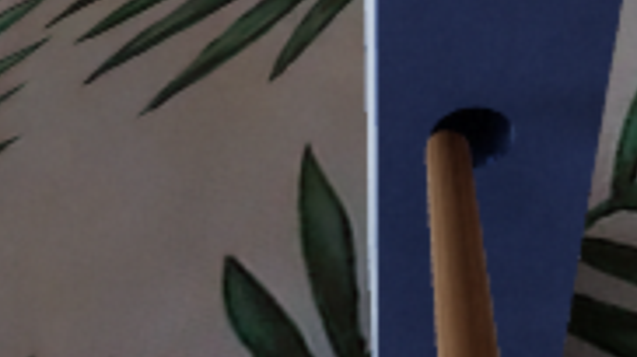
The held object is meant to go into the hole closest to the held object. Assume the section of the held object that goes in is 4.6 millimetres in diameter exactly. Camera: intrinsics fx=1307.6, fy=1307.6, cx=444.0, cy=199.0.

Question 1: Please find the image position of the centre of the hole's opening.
[472, 138]
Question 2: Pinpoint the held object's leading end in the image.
[446, 140]
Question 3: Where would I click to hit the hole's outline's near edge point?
[469, 107]
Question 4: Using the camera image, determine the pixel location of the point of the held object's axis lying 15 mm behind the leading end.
[460, 280]
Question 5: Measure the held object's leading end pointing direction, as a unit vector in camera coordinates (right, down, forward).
[-0.07, -0.74, 0.67]
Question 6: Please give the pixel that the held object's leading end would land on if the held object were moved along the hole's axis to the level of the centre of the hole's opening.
[443, 112]
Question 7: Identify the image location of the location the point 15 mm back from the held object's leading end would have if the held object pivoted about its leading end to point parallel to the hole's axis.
[460, 279]
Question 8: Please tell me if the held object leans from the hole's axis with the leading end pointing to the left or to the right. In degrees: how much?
0 degrees
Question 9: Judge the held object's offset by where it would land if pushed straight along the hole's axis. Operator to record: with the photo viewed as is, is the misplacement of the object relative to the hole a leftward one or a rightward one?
Leftward
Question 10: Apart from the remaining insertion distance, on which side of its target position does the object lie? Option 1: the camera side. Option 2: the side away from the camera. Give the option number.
1
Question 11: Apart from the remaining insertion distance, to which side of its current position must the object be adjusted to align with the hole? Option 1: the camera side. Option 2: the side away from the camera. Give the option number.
2
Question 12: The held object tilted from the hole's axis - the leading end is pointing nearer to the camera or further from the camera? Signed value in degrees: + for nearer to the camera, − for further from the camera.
0
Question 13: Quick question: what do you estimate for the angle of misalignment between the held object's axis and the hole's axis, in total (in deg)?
0 degrees
